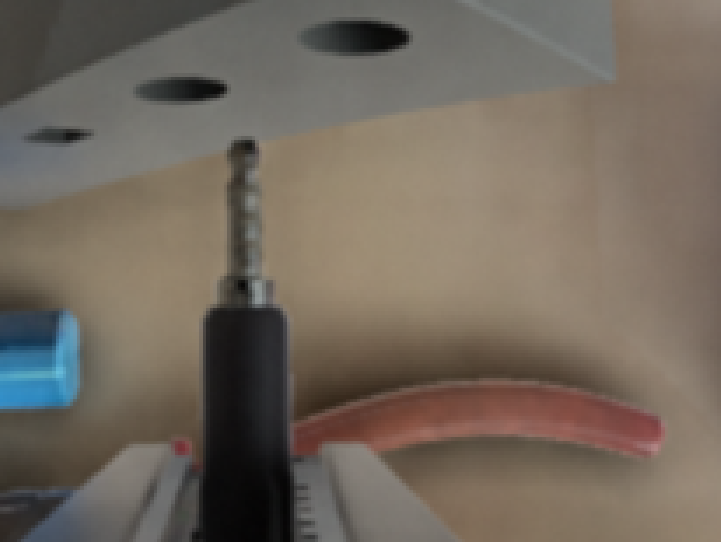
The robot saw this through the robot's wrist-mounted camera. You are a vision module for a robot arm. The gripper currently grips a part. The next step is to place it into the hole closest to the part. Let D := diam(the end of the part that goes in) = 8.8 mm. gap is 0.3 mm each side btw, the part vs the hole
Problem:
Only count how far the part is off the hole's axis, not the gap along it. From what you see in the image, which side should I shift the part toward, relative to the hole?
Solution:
The left

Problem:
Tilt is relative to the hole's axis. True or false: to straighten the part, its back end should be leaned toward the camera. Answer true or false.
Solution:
true

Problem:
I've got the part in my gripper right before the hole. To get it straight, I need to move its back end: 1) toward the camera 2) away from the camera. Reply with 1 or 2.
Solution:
1

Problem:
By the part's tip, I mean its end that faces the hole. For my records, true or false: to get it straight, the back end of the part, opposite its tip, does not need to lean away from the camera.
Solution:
True
